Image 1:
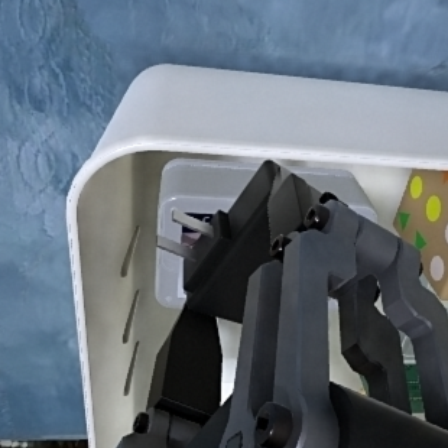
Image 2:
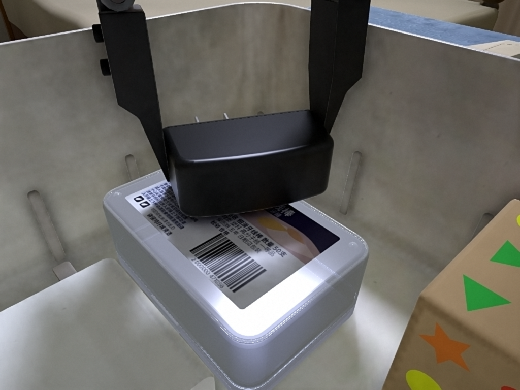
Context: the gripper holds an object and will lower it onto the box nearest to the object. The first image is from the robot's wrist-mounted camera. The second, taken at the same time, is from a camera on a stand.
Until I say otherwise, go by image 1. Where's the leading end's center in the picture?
(256, 231)

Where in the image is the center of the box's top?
(264, 261)

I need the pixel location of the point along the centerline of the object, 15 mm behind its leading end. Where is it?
(261, 255)

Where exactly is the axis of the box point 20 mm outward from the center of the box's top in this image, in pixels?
(271, 293)

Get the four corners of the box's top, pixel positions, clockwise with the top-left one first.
(158, 195), (384, 208), (347, 313), (154, 309)

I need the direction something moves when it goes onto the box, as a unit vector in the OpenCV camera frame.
[-0.11, -0.55, 0.83]

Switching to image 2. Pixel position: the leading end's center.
(250, 187)

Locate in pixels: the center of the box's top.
(227, 217)

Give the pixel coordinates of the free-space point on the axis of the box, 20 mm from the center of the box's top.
(225, 172)

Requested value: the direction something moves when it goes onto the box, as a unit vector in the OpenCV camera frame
[-0.02, 0.80, 0.60]

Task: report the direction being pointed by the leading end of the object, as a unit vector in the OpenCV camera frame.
[-0.02, 0.79, 0.61]

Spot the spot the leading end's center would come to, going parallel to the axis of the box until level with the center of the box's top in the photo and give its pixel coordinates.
(250, 192)

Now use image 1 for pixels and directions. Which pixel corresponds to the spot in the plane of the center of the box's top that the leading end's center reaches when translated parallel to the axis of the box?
(255, 228)

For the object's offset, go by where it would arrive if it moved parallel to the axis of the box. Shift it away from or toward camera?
Away

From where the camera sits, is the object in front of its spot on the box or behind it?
in front

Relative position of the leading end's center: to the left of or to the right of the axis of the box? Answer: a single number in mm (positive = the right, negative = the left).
-1
